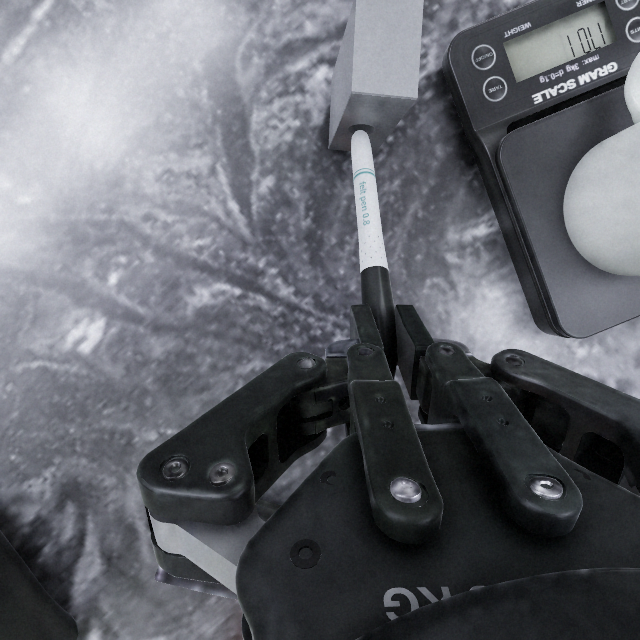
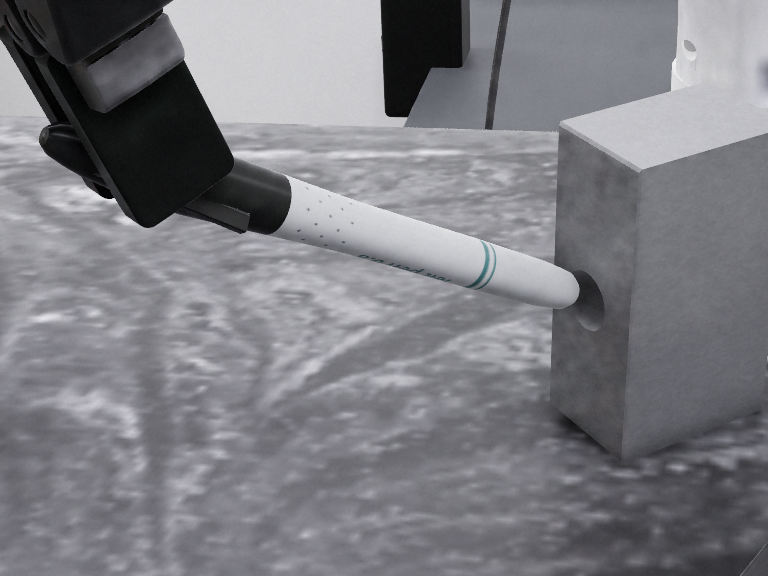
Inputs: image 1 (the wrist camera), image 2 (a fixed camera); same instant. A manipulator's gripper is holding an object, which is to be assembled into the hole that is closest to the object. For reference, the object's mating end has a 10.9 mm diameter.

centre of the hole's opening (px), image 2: (585, 300)
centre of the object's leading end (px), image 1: (359, 134)
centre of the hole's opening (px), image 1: (361, 129)
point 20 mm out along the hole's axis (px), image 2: (513, 324)
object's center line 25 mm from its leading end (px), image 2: (494, 269)

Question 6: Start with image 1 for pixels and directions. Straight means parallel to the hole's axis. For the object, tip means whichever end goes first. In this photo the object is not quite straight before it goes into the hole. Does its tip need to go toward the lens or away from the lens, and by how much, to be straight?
Toward the lens, 30.1°

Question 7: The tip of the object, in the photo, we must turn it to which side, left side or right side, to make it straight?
right
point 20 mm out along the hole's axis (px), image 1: (359, 168)

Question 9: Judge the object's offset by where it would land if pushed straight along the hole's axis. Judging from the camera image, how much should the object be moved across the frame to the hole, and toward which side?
0.9 mm toward the right
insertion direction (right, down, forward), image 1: [0.05, -1.00, -0.08]
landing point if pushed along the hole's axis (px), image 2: (582, 289)

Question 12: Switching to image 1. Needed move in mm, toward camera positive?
-2.6 mm

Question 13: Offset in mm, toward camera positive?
2.6 mm
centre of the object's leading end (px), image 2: (571, 292)
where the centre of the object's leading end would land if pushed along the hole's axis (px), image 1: (359, 127)

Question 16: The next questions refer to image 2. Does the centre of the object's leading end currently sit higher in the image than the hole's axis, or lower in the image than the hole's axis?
higher

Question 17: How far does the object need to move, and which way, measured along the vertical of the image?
2.7 mm toward the bottom
